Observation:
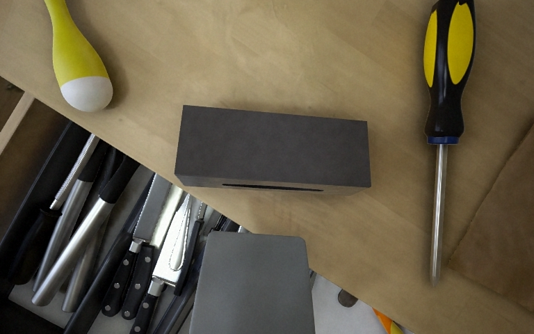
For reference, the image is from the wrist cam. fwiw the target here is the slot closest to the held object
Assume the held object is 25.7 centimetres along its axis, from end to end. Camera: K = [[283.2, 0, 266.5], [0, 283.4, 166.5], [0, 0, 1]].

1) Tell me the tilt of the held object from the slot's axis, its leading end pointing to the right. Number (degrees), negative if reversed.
-1
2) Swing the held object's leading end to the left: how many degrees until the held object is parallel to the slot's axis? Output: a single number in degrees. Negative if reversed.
-1
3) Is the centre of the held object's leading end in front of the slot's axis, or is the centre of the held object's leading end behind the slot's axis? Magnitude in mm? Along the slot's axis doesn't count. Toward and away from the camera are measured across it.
Can't tell exactly from this view: somewhere between 10.0 mm in front and 3.0 mm behind. A closer look or another angle would help.
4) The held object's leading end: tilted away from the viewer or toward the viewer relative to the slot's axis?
away
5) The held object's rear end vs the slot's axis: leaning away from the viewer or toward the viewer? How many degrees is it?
23° toward
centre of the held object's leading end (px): (257, 233)
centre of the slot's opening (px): (273, 187)
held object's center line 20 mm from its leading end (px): (256, 269)
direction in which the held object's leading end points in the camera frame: [0.01, -0.78, 0.62]
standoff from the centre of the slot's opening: 26.8 mm
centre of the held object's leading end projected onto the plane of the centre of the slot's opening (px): (259, 186)
